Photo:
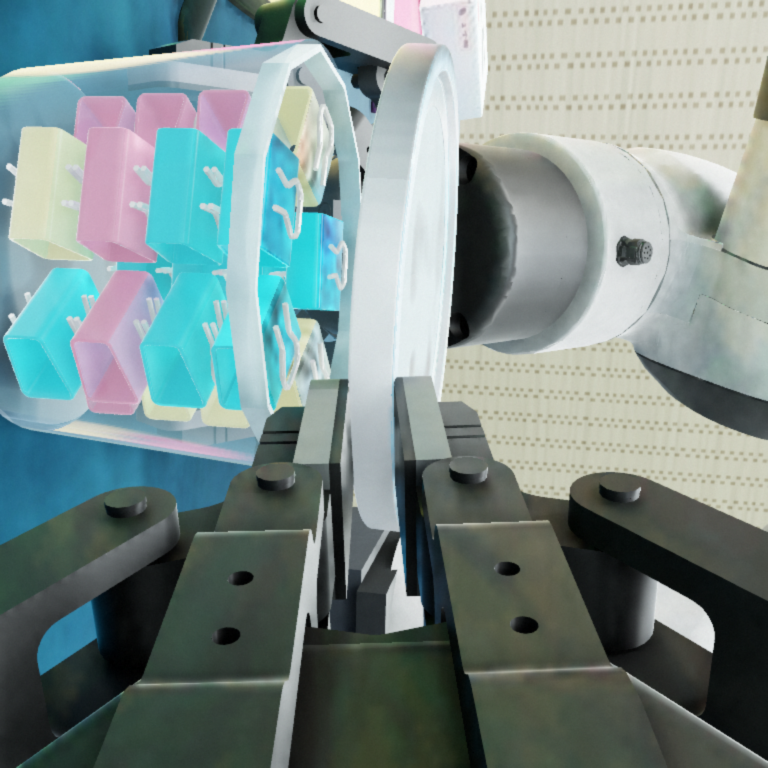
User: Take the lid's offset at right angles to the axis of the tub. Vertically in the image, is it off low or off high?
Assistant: Low

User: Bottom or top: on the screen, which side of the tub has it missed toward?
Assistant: bottom

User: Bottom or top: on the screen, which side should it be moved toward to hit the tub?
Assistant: top

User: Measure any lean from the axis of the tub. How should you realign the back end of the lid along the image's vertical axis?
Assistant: Tilt it up

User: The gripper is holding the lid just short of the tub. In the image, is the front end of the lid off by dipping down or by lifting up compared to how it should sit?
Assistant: up

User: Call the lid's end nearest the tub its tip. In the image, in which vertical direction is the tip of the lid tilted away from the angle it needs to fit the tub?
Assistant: Up

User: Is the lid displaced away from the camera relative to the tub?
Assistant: No

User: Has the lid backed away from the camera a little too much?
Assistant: No

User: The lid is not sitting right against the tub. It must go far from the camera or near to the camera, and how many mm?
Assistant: Far from the camera, by 7.4 mm.

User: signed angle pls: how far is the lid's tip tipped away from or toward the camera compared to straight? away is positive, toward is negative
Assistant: -2°

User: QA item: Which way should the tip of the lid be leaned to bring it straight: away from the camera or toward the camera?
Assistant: The tip should be leaned 2° away from the camera.

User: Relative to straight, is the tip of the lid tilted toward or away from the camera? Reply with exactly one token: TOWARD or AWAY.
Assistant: TOWARD
